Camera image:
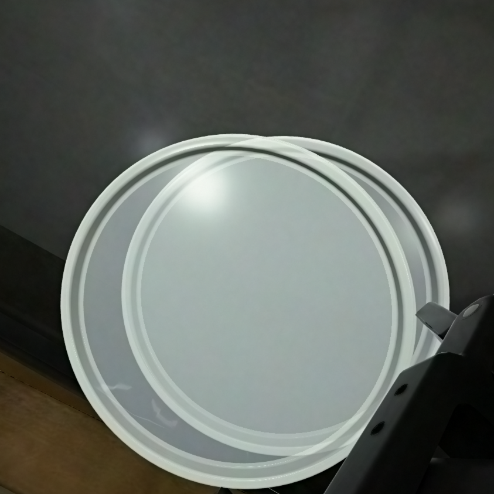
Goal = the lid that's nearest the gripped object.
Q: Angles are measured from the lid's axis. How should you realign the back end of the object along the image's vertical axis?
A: Tilt it down

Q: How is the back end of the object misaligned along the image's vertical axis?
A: Tilted up

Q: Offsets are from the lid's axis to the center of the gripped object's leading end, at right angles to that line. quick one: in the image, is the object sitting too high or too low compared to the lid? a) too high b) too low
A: b

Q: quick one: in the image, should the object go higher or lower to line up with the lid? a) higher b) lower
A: a

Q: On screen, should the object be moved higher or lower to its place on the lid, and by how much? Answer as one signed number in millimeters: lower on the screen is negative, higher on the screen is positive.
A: +1 mm

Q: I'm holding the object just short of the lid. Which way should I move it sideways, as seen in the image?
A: Right.

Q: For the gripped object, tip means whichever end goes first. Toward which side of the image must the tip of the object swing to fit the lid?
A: Left
